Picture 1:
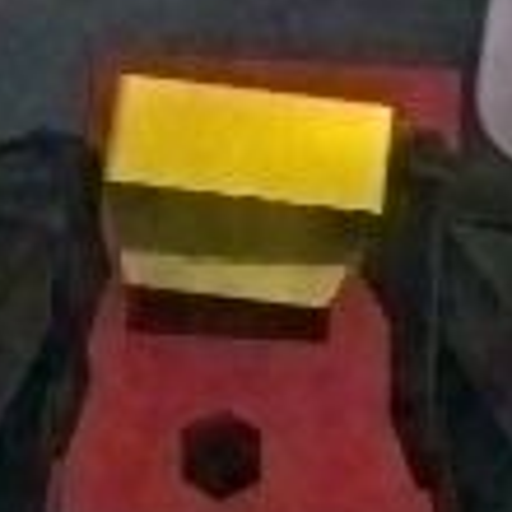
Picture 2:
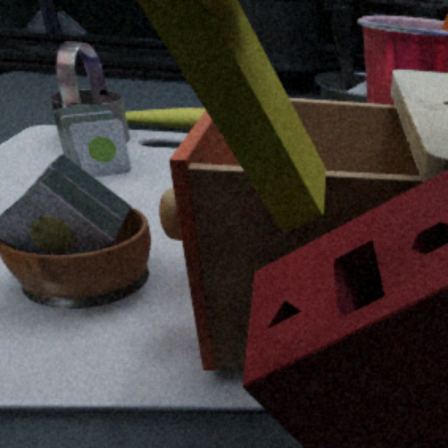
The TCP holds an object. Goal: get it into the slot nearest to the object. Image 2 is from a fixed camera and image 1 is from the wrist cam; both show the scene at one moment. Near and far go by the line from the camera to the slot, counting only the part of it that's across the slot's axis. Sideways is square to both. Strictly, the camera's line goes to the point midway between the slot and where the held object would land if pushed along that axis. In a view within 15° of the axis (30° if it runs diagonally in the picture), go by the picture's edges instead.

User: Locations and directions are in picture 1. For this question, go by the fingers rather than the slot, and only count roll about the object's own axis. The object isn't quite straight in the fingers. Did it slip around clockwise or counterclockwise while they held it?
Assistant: It slipped around clockwise, 5 degrees.
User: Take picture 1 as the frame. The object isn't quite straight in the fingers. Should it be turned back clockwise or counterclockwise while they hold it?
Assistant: It should be turned back counterclockwise, 5 degrees.
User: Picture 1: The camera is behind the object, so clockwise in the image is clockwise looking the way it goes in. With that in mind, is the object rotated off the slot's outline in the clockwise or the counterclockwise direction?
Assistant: It's rotated off in the clockwise direction.
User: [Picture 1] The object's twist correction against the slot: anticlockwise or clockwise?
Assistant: The twist correction is anticlockwise.
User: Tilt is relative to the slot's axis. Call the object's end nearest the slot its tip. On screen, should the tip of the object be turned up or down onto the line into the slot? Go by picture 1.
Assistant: down
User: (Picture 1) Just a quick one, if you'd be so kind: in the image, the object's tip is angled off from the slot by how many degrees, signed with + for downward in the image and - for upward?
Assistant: -4°
